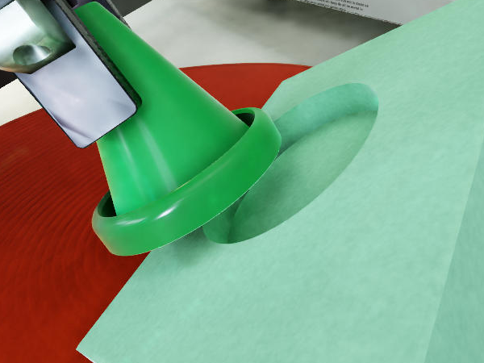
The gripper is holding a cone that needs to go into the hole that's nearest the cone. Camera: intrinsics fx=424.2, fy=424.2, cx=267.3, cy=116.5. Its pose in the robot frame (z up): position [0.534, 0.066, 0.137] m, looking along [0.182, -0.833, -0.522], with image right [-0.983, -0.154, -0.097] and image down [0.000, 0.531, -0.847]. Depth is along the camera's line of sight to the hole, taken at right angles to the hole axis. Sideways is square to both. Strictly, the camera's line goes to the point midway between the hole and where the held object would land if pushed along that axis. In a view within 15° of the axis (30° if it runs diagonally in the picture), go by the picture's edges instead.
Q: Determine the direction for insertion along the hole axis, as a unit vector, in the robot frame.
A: [-0.56, 0.05, -0.82]
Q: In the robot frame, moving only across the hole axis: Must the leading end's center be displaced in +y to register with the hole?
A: no
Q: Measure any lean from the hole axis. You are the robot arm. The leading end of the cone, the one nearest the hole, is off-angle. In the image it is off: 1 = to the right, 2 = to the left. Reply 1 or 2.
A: 2
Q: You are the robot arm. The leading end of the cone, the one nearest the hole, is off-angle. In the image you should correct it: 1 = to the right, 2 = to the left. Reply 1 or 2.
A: 1
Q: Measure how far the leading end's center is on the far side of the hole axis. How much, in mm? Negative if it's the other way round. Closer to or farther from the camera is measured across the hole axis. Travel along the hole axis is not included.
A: 15.6
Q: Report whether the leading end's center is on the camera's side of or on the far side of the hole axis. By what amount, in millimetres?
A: far side, 15.6 mm
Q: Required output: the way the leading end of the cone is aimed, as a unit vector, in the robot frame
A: [-0.43, 0.15, -0.89]
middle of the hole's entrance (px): [284, 155]
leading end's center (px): [195, 184]
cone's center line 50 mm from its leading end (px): [114, 62]
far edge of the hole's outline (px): [255, 137]
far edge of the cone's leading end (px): [185, 162]
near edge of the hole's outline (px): [330, 184]
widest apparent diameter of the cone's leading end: 206 px
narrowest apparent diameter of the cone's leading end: 63 px
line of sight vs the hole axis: 68.2°
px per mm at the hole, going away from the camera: 1.1
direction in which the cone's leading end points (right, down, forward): [0.48, 0.84, 0.26]
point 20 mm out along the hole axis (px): [246, 111]
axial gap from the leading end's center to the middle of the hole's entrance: 9.0 mm
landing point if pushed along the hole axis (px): [212, 201]
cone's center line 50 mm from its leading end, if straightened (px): [91, 79]
